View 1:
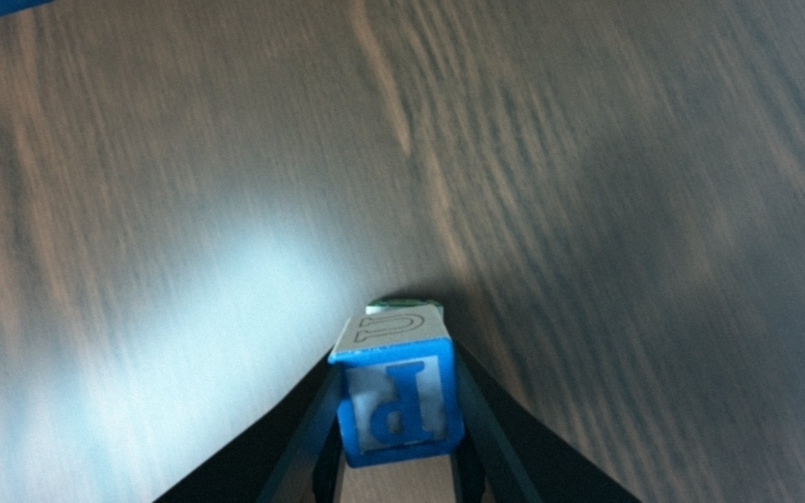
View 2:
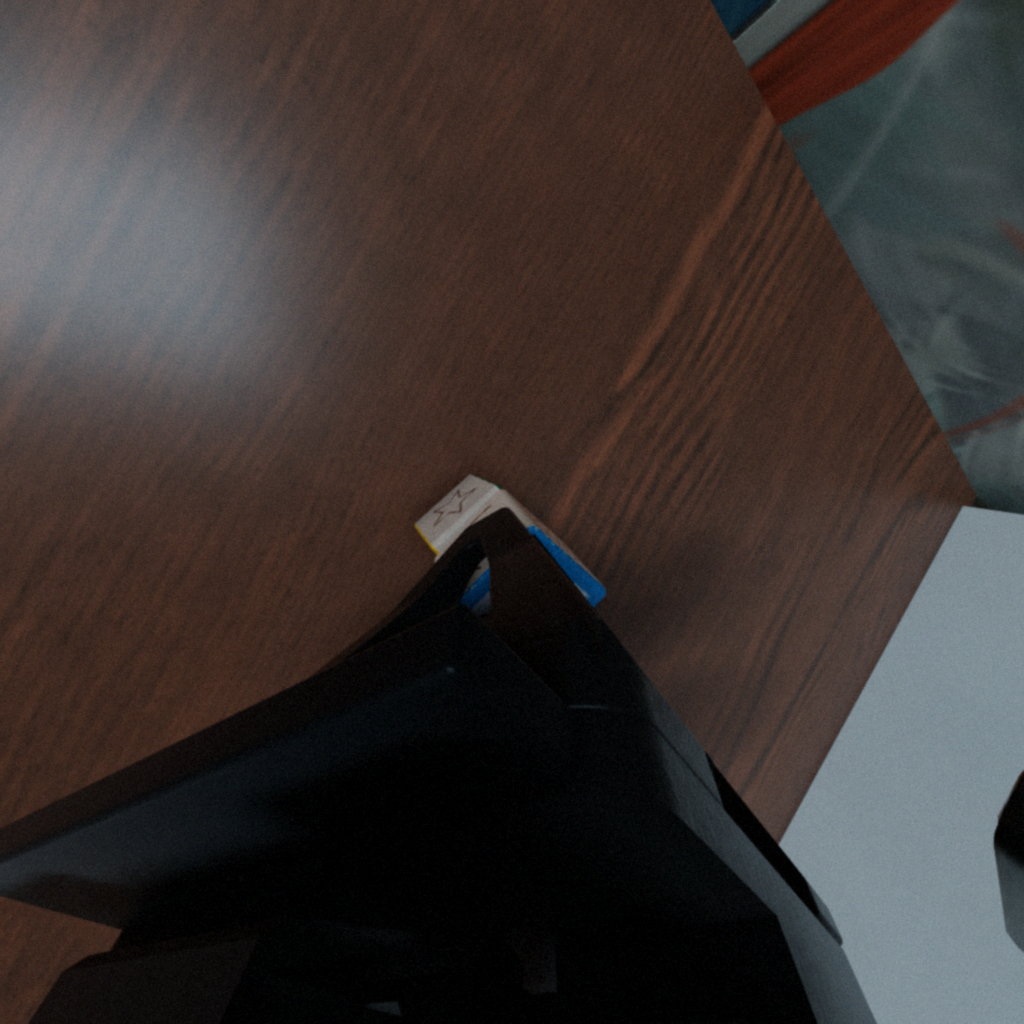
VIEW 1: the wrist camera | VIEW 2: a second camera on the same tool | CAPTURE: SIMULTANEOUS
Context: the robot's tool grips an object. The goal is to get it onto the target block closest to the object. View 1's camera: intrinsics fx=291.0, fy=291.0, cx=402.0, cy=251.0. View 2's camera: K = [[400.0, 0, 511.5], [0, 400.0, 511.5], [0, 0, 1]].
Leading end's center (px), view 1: [398, 351]
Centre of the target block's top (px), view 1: [404, 344]
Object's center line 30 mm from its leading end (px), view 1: [398, 404]
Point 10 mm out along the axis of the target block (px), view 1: [405, 350]
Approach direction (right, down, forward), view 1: [-0.02, 0.10, 1.00]
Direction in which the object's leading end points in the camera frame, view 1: [-0.02, -0.09, 1.00]
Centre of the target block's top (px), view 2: [492, 546]
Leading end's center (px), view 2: [501, 551]
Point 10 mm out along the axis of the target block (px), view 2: [503, 555]
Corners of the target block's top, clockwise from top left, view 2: [429, 548], [499, 484], [547, 544], [486, 605]
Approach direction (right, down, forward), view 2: [-0.41, -0.22, 0.89]
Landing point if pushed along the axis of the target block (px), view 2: [488, 541]
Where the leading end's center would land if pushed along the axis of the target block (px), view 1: [398, 344]
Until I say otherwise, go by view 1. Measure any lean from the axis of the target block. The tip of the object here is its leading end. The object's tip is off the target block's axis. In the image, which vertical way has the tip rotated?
Up
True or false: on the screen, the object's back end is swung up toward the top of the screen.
False
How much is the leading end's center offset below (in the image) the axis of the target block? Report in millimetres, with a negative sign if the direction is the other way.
-0.1
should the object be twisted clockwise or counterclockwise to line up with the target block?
clockwise
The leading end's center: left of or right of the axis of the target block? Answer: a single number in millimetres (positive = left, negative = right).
2.6
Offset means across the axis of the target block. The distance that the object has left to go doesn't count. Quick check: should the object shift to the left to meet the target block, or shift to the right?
It should shift to the right.
